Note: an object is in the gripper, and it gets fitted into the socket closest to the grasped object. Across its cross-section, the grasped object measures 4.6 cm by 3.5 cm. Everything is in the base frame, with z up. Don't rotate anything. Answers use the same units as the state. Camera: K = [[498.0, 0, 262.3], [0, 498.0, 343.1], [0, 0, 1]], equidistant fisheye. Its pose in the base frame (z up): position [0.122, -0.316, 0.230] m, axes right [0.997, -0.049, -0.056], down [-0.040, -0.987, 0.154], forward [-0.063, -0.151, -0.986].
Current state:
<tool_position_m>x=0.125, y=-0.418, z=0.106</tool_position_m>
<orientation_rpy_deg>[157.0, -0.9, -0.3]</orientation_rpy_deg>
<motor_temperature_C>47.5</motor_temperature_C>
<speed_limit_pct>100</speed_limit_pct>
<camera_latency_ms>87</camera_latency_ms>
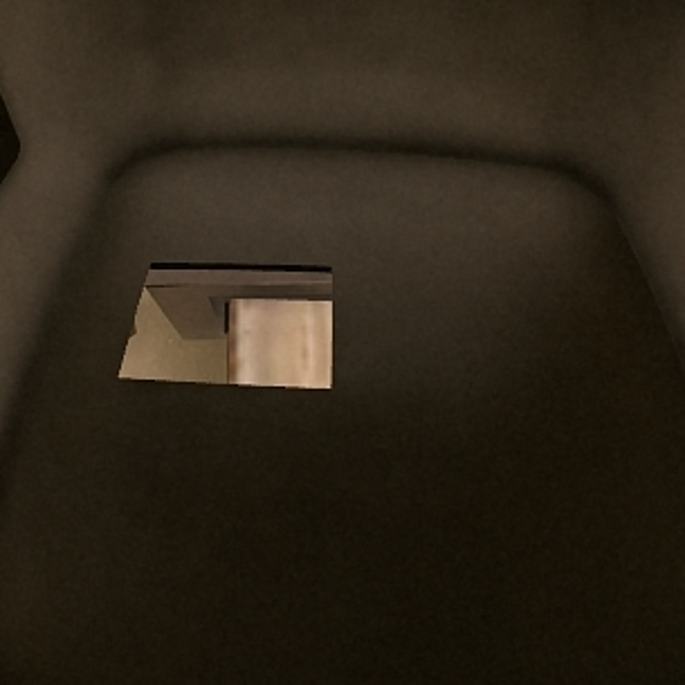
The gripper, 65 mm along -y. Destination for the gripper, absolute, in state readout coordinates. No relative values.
x=0.125, y=-0.483, z=0.106
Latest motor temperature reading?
47.5 C
